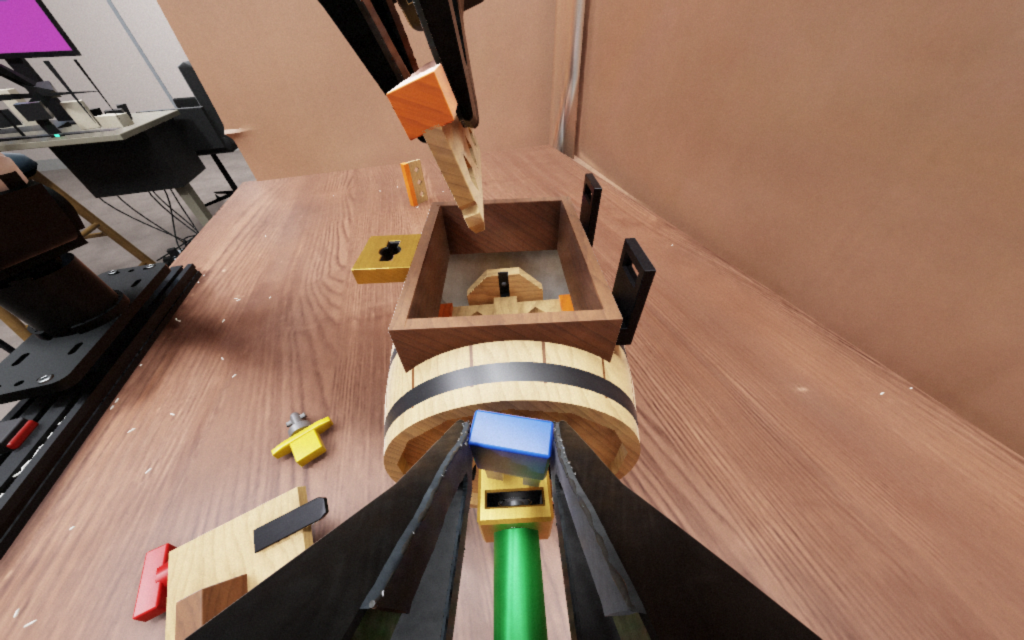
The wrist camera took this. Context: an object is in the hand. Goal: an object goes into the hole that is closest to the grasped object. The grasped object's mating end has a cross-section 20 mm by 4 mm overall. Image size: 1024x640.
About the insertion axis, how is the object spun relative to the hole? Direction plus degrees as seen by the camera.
CW 12°
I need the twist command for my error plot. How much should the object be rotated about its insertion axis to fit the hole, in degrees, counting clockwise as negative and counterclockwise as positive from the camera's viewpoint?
12°
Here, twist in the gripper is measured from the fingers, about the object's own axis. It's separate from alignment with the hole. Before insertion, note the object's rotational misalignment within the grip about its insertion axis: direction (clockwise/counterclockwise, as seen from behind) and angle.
Clockwise, 9°
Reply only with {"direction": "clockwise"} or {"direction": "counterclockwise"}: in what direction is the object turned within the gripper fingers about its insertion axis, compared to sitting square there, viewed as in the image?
{"direction": "clockwise"}
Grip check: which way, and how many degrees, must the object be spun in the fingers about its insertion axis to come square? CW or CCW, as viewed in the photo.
CCW 9°
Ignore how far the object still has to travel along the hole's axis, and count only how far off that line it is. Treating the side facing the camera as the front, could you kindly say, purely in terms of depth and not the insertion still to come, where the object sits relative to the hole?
Behind it
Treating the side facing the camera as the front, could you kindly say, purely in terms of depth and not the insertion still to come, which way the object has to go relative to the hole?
Toward the front
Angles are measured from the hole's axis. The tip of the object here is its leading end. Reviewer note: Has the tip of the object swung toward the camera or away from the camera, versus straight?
The tip has swung 8° away from the camera.
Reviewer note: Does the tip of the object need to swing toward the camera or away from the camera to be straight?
The tip needs to swing 8° toward the camera.
